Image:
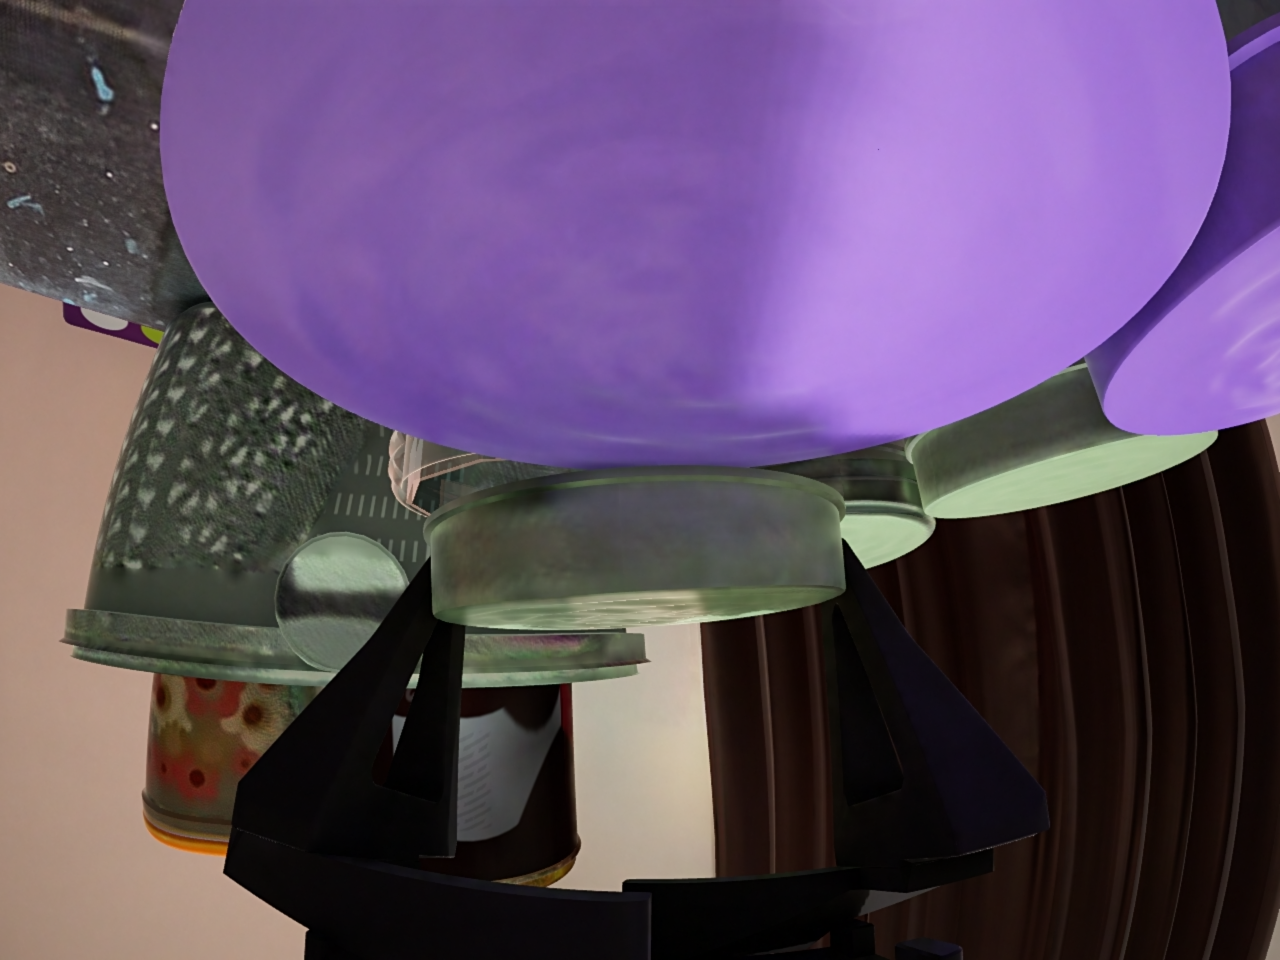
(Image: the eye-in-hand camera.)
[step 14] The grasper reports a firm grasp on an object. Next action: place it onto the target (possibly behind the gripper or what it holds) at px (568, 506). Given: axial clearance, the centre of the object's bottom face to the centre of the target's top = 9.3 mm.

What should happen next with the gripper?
Move the object 16.0 mm left and 8.3 mm farther from the camera. Then slide it straight on.
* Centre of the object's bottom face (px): (635,535)
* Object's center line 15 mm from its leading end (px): (639,599)
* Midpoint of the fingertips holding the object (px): (639,555)
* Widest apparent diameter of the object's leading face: 420 px
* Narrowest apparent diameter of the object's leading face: 102 px
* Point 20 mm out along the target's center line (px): (569,585)
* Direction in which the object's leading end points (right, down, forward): [-0.06, -0.95, 0.31]
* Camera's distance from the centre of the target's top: 14.3 cm
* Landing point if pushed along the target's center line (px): (634,497)
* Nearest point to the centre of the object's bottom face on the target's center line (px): (569,543)
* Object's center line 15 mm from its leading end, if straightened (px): (637,599)
